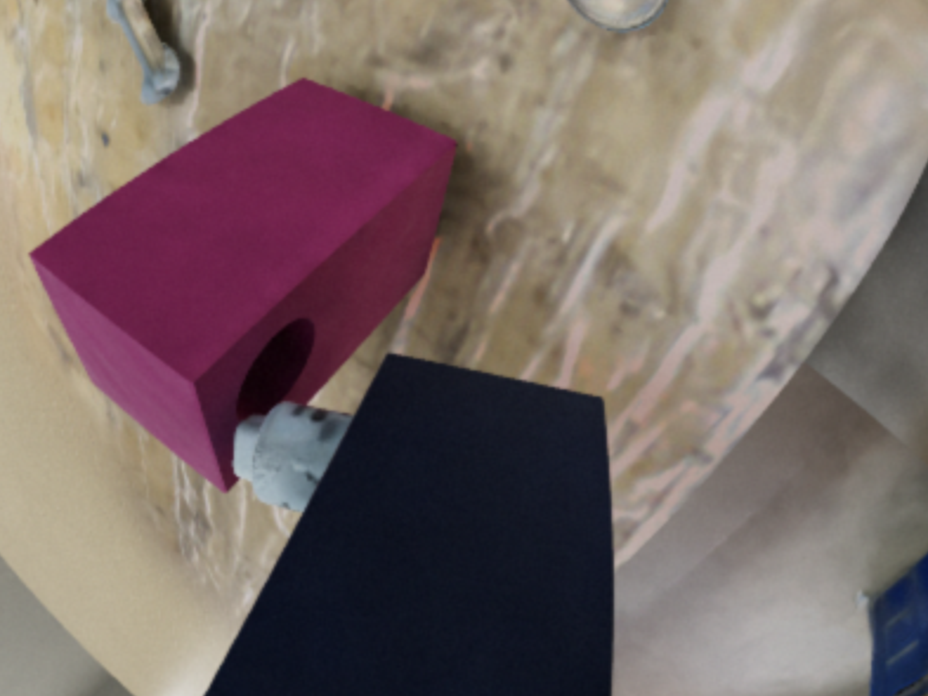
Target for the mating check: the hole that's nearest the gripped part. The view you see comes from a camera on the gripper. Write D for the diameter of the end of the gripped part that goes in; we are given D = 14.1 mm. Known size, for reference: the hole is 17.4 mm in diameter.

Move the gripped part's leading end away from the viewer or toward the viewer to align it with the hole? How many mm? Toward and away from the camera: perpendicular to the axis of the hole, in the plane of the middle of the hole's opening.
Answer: Away, 1.7 mm
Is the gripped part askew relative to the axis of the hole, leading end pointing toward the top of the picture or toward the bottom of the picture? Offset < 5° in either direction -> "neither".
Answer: Down
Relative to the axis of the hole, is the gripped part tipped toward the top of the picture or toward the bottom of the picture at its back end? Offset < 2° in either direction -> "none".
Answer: Up
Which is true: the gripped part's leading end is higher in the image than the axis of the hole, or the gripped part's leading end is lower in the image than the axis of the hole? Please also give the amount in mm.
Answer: Lower, 10.9 mm
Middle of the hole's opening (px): (277, 371)
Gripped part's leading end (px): (242, 443)
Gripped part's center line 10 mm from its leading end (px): (311, 460)
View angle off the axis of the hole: 68.3°
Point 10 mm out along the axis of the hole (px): (334, 410)
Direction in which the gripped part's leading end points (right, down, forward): [-0.96, -0.18, 0.23]
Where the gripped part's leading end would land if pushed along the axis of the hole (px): (228, 433)
